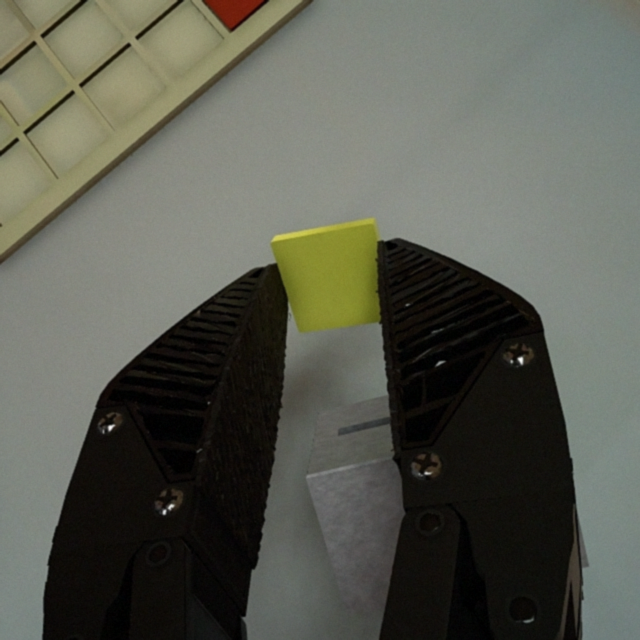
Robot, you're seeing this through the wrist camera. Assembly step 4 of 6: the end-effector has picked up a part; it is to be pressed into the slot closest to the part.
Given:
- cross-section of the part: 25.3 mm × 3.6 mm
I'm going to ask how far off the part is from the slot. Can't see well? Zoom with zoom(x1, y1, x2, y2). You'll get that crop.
zoom(180, 150, 540, 510)
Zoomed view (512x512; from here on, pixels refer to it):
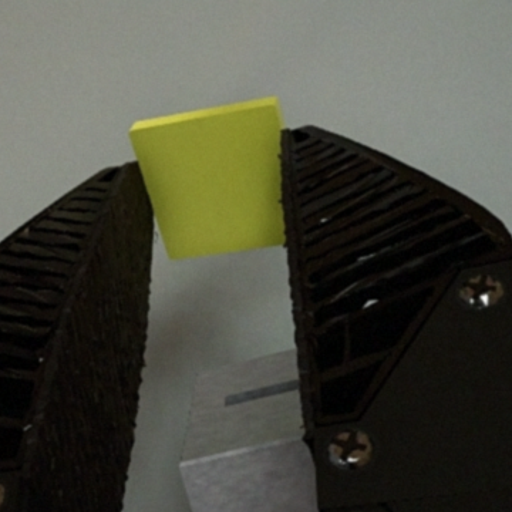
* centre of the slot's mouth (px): (297, 384)
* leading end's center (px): (239, 246)
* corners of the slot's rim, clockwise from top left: (225, 396), (369, 362), (372, 371), (224, 406)
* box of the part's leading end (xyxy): [169, 231, 310, 260]
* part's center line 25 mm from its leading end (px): (202, 115)
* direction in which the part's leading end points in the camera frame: [0.26, 0.86, 0.44]
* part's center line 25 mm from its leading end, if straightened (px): (200, 107)
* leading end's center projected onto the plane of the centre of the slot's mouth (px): (277, 384)
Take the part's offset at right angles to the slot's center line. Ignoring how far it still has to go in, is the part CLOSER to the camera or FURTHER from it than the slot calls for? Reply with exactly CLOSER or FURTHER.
FURTHER
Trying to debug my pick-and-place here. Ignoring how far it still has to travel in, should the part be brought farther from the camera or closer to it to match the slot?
Closer
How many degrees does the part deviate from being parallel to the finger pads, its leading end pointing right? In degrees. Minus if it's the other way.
0
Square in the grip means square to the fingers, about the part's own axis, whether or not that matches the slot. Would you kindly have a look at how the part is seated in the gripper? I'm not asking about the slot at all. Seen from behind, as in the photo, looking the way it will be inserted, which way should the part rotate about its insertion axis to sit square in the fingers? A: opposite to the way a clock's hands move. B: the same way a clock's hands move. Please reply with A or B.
A
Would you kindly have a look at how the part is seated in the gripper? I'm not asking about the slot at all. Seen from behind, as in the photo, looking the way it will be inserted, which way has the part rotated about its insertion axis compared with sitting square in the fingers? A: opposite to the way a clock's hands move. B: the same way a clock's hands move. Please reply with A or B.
B
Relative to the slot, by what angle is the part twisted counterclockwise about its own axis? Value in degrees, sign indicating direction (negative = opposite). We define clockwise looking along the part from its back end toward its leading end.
-12
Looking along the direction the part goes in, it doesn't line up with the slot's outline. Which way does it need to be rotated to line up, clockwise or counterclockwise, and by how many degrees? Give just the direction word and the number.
counterclockwise 12
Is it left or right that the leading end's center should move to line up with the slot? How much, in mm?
right, 3.4 mm
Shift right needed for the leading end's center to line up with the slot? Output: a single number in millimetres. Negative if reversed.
3.4
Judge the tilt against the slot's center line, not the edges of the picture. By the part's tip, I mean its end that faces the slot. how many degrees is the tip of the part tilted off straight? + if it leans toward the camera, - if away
-15°
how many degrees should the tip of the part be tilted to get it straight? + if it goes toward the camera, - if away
+15°
